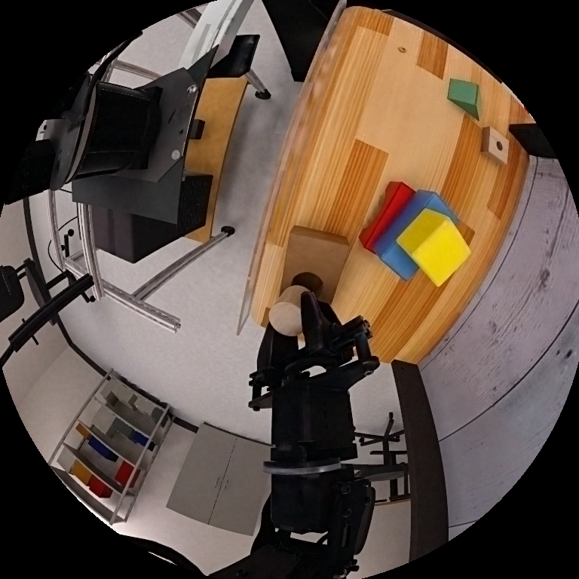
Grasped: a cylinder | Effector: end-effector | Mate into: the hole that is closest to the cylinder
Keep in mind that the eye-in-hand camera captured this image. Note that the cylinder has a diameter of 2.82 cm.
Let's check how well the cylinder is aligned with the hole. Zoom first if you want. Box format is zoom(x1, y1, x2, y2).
zoom(250, 250, 350, 350)
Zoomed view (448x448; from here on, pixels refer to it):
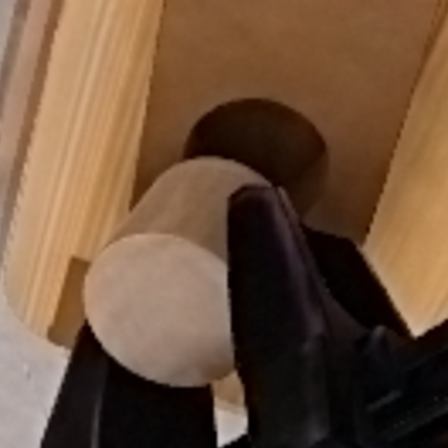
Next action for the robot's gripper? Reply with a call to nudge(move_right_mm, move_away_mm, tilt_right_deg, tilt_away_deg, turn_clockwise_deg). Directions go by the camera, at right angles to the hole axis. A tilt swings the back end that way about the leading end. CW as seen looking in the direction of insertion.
nudge(4.7, -4.8, 9, 4, 0)
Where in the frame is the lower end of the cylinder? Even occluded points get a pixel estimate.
(217, 227)
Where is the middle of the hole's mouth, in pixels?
(255, 165)
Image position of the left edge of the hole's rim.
(182, 151)
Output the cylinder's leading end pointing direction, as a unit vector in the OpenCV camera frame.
[0.30, -0.40, 0.86]
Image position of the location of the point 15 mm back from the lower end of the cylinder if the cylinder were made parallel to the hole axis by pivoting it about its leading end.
(206, 276)
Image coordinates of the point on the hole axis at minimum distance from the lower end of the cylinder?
(247, 211)
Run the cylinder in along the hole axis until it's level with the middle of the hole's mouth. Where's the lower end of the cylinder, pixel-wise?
(228, 181)
